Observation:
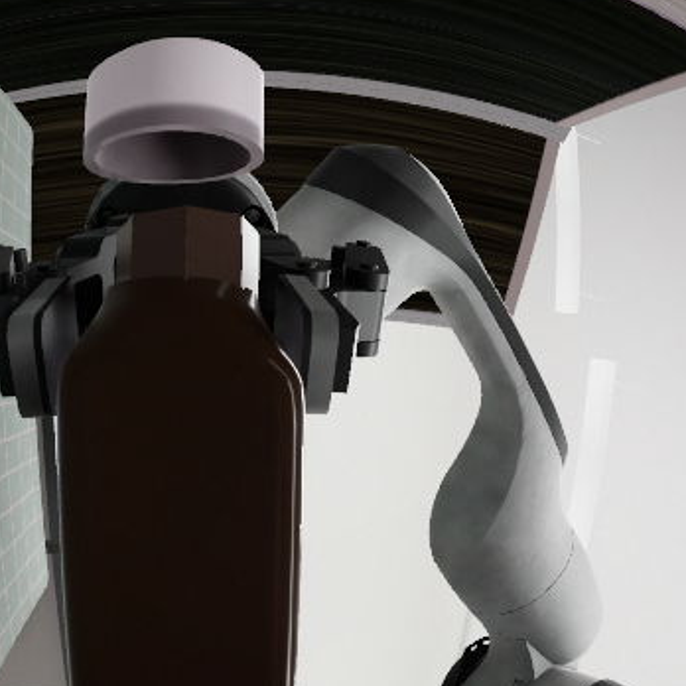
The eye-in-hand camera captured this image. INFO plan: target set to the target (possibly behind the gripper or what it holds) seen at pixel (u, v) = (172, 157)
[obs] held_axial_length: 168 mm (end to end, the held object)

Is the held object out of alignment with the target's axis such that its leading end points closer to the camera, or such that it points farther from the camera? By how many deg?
8 deg farther

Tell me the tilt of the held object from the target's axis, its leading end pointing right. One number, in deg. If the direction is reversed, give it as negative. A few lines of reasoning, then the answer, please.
Leading end at (187, 231)
50 mm back along its center line: (185, 452)
If it were straight, that would be at (189, 449)
The difference has a component of 4.0 px left
At about 4.55 px/mm, that's 4.0 / 4.55 = 0.9 mm
Its rear end leans asin(0.9 / 50) = 1° that way, so its leading end points right
Answer: 1

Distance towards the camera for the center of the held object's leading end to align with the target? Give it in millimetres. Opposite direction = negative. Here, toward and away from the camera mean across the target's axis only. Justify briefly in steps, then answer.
Leading end at (187, 231), target at (172, 157)
Gap along the axis ≈ 15.6 mm
Pushed straight in, it lands at (187, 168)
Its miss has a component of 10.4 px farther from the camera
Scale that way ≈ 1.45 px/mm
Offset = 10.4 / 1.45 = 7.2 mm
Answer: 7.2
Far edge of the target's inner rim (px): (173, 179)
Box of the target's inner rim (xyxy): [94, 130, 251, 179]
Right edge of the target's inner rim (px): (251, 159)
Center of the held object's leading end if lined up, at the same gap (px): (173, 224)
